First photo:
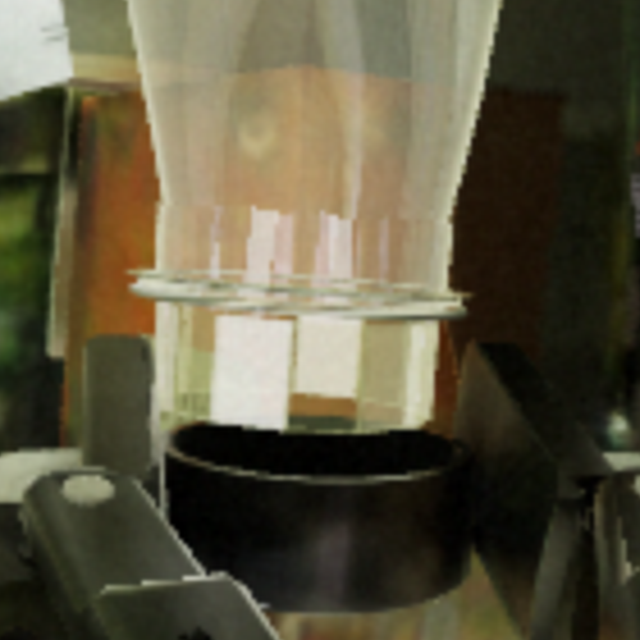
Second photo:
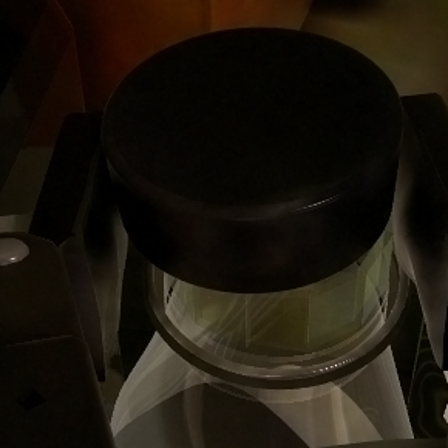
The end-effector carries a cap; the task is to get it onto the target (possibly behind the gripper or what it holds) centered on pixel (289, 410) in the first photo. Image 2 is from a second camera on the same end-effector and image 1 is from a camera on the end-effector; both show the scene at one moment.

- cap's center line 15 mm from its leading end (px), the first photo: [308, 562]
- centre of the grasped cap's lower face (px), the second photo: [255, 194]
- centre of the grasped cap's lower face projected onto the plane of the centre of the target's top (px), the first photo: [317, 412]
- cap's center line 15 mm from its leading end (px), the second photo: [249, 110]
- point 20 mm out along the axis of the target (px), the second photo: [282, 101]
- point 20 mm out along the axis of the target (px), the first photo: [273, 573]
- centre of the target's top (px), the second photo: [278, 208]
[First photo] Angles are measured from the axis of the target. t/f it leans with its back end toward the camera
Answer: false
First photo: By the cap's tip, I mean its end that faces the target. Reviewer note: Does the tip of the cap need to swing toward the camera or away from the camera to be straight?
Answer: The tip needs to swing 3° away from the camera.
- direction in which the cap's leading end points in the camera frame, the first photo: [0.01, -1.00, -0.03]
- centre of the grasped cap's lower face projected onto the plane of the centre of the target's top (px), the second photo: [255, 211]
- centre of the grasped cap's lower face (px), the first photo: [315, 441]
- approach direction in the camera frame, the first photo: [0.07, -1.00, 0.01]
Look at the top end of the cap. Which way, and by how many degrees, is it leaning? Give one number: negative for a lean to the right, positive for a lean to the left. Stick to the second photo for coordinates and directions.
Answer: +4°
